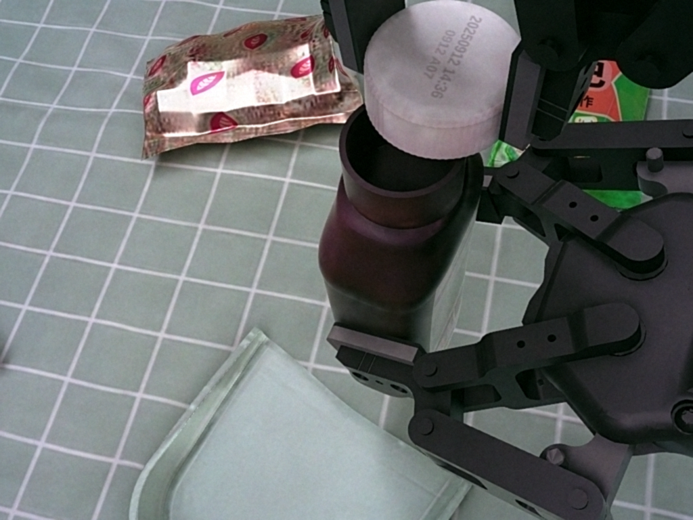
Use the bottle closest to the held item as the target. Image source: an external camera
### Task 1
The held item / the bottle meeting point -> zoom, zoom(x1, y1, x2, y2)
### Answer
zoom(290, 0, 630, 340)
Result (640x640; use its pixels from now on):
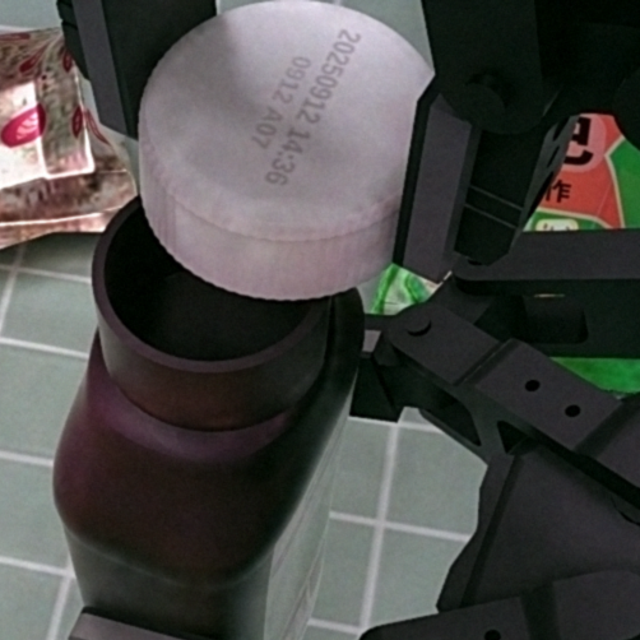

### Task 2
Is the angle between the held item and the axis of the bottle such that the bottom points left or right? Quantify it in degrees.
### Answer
left, 1°

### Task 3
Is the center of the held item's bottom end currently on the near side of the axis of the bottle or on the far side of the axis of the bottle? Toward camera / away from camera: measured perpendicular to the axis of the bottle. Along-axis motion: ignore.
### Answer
far side

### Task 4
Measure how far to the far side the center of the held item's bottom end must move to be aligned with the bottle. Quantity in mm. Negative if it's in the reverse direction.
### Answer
-12.5

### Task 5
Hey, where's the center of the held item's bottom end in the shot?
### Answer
(284, 182)

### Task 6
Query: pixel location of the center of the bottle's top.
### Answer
(211, 268)

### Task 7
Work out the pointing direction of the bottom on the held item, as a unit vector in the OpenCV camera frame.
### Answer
[0.06, 0.44, 0.89]

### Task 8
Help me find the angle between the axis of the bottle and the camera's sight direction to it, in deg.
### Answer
35°

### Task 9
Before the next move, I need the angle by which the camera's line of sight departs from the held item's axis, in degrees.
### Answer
40°

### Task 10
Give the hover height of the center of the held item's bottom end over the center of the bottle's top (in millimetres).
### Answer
3.4 mm

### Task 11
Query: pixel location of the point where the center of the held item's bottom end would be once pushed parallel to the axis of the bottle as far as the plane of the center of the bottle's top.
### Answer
(283, 197)

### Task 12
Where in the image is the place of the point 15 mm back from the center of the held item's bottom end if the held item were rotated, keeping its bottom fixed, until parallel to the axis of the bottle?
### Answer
(288, 110)
